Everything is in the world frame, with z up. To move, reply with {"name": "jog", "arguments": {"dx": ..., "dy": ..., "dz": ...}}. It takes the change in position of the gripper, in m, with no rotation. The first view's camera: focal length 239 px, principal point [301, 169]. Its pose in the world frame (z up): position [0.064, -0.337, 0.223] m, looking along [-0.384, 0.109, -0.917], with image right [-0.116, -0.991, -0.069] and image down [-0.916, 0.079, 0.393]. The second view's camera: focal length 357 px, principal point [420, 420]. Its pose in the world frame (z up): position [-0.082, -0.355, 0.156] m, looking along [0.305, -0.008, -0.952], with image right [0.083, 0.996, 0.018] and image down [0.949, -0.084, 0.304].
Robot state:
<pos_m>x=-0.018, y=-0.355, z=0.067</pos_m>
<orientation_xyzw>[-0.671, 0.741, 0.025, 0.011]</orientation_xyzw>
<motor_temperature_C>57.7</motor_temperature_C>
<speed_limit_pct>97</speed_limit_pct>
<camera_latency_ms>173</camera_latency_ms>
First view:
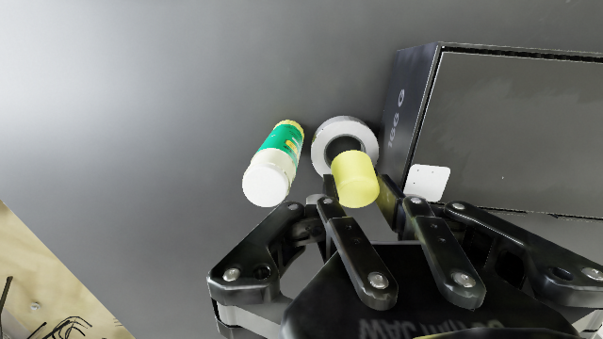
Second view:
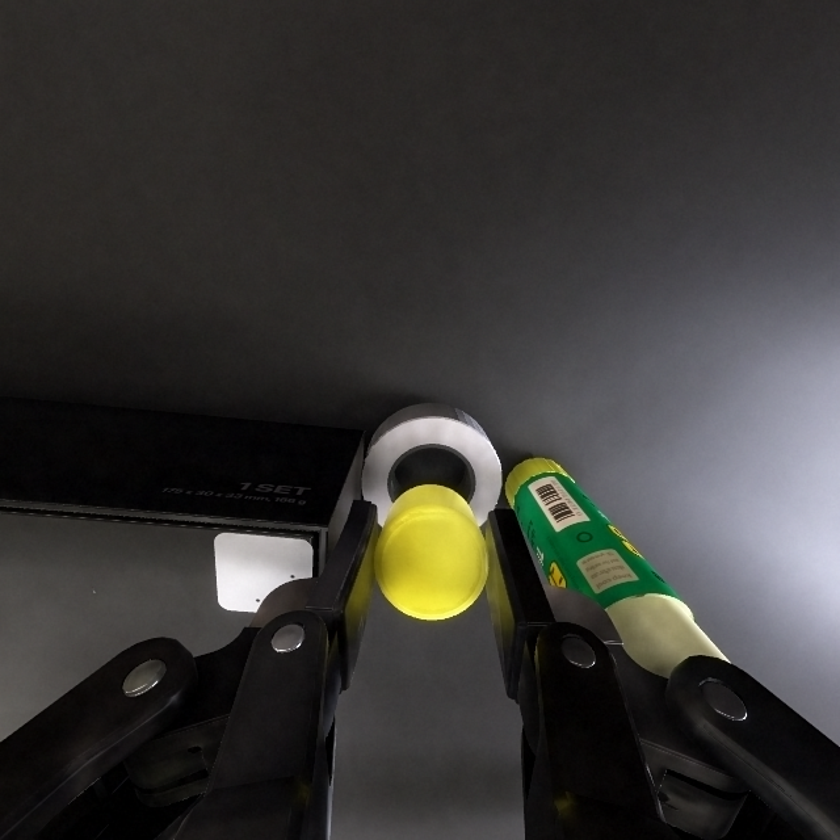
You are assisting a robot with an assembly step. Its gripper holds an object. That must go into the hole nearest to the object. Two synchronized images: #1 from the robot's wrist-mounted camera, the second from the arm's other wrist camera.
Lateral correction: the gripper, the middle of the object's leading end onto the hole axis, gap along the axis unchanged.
{"name": "jog", "arguments": {"dx": -0.001, "dy": 0.002, "dz": 0.000}}
